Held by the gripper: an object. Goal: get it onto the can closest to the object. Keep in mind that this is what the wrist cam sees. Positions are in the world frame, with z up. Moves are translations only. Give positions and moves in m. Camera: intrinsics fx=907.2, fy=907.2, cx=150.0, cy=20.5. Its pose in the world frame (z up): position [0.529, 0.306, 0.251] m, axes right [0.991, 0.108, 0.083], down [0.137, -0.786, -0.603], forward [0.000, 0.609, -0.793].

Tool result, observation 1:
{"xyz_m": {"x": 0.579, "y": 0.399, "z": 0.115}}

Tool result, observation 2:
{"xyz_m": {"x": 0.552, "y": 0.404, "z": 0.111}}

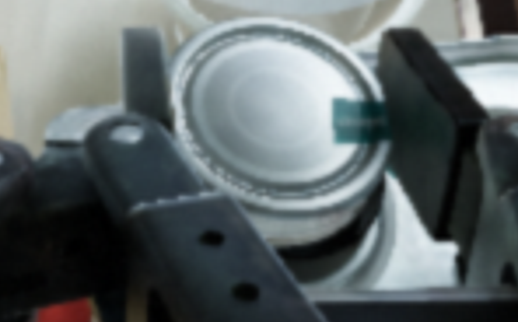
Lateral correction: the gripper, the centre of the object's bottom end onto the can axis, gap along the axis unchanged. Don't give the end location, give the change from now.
{"x": 0.005, "y": -0.002, "z": 0.000}
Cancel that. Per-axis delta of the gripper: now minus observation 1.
{"x": -0.027, "y": 0.005, "z": -0.004}
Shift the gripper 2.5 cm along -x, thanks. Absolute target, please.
{"x": 0.527, "y": 0.404, "z": 0.111}
